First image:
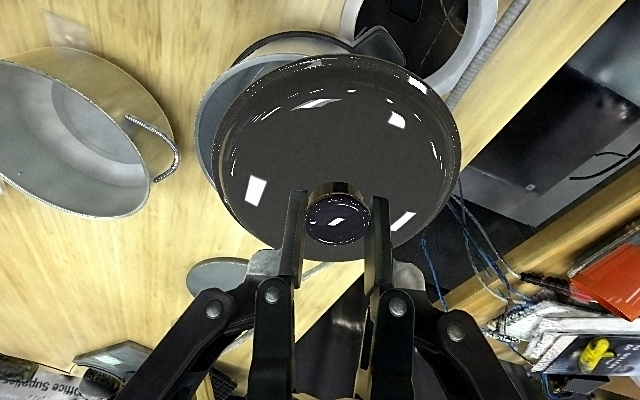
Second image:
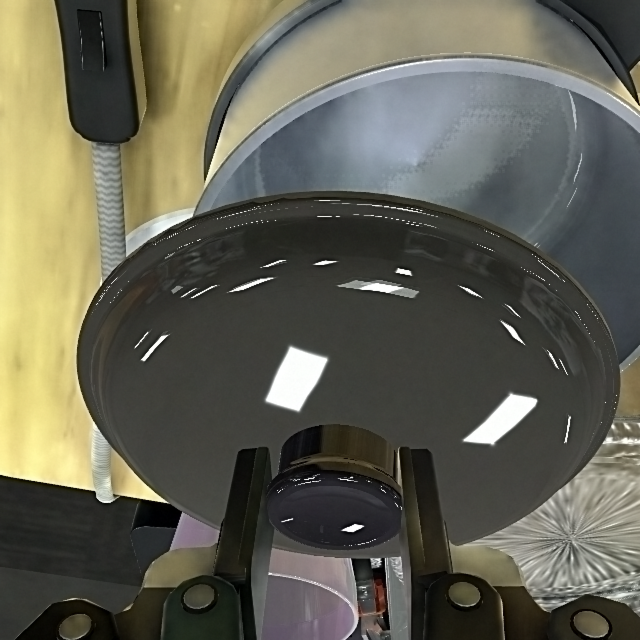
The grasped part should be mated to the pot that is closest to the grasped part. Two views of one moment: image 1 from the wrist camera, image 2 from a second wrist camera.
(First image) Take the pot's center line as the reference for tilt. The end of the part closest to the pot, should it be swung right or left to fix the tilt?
It should be swung right.
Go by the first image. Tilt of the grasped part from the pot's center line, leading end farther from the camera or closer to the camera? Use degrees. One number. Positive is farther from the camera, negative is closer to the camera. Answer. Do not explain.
0
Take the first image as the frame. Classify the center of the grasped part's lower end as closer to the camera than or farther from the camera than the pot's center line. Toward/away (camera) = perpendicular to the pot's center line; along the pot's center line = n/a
Closer
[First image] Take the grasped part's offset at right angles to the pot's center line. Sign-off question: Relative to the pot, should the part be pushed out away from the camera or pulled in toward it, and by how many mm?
Out away from the camera, 11 mm
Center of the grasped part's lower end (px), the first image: (334, 184)
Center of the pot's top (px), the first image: (296, 164)
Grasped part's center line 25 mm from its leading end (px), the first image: (336, 219)
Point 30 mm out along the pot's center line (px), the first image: (288, 196)
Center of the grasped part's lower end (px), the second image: (342, 408)
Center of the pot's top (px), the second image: (434, 295)
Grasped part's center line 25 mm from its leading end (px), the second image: (336, 502)
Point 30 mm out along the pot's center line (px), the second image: (447, 388)
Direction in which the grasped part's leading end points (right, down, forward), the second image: [0.07, -0.71, 0.70]
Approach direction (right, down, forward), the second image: [0.01, -0.70, 0.71]
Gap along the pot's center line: 28 mm
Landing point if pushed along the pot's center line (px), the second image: (340, 324)
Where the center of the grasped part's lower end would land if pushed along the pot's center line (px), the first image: (336, 155)
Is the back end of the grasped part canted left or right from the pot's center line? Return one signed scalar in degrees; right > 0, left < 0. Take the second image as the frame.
-4
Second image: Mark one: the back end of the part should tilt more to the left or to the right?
right
